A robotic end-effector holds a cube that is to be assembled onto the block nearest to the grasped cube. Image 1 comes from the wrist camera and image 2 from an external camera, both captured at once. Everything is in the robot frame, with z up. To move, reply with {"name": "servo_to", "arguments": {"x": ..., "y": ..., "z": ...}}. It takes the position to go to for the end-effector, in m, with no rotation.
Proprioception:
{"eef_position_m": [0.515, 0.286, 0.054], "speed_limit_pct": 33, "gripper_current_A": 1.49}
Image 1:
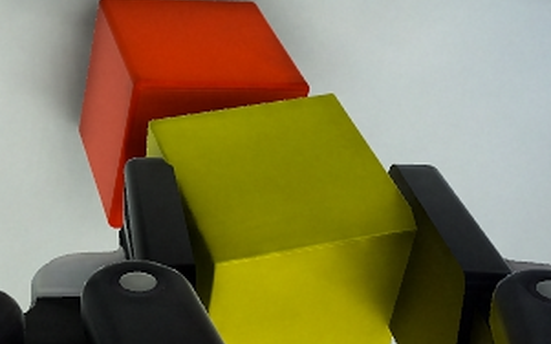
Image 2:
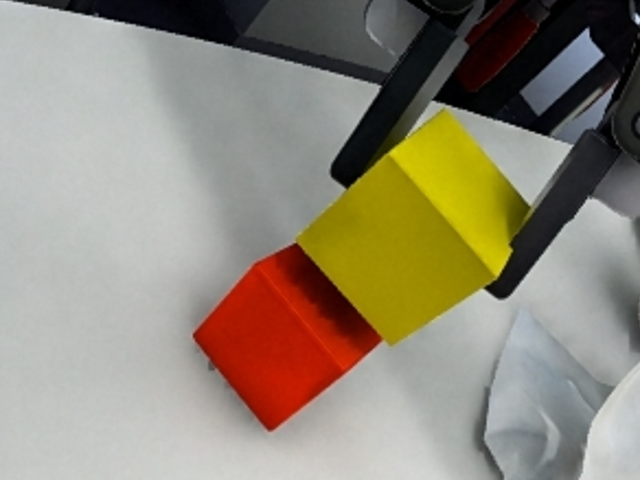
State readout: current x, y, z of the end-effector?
[0.515, 0.286, 0.054]
